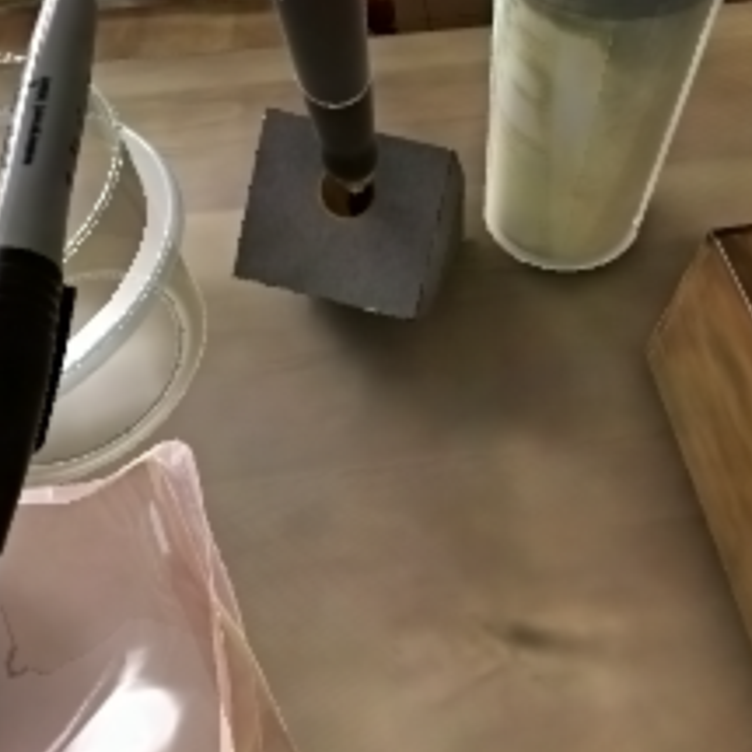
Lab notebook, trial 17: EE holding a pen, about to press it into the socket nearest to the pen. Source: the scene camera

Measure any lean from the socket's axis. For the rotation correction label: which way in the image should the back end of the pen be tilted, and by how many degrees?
Left, 9°
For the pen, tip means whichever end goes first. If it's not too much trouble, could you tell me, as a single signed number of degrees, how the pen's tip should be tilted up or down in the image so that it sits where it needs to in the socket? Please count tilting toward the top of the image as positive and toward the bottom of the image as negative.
+11°
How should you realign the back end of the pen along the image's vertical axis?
Tilt it down
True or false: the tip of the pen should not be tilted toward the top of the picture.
False
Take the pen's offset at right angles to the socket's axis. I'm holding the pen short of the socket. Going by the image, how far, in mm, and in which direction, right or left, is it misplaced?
2 mm, right
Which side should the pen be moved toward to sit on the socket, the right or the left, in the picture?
left
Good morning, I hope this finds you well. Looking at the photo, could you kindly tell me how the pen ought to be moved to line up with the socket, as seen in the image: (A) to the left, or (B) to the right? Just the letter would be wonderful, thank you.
A
